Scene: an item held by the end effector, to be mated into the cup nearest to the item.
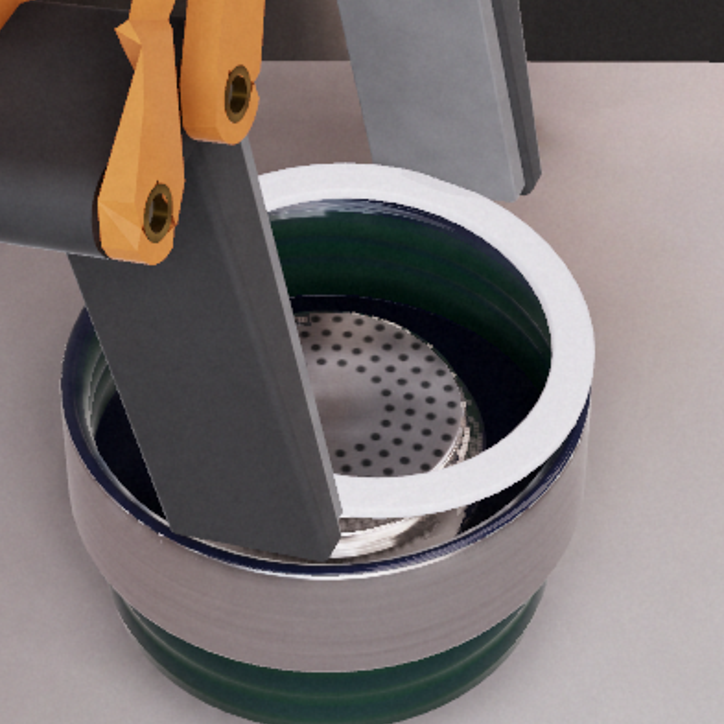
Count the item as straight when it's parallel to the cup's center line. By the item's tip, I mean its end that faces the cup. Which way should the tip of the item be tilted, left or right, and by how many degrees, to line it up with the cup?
Right, 4.7 degrees
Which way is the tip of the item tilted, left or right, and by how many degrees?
Left, 4.7 degrees
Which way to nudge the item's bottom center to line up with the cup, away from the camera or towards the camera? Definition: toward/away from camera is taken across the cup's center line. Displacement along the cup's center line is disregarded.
away
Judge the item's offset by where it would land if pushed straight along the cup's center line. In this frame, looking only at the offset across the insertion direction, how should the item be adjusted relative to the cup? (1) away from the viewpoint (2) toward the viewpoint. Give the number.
1
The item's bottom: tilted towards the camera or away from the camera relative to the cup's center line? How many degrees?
away, 2.7 degrees
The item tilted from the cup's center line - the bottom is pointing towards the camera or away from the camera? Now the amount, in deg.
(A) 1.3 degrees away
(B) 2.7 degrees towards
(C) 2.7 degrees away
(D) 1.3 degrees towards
C
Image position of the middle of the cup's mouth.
(325, 371)
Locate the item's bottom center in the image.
(361, 337)
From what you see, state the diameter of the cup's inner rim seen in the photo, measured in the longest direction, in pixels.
504 px
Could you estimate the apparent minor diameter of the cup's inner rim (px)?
363 px
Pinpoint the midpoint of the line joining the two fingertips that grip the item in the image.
(370, 369)
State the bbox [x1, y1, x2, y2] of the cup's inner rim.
[74, 199, 578, 563]
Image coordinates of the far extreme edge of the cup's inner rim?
(325, 198)
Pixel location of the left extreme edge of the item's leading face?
(128, 324)
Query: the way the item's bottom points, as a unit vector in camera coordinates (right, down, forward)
[-0.06, 0.67, 0.74]
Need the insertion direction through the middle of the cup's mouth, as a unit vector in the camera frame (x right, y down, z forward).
[0.02, 0.71, 0.70]
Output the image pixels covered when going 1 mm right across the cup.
7.8
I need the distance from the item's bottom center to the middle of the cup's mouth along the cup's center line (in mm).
7.3 mm
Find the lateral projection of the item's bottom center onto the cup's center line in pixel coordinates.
(324, 331)
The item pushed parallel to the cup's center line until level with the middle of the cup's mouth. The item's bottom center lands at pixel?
(361, 377)
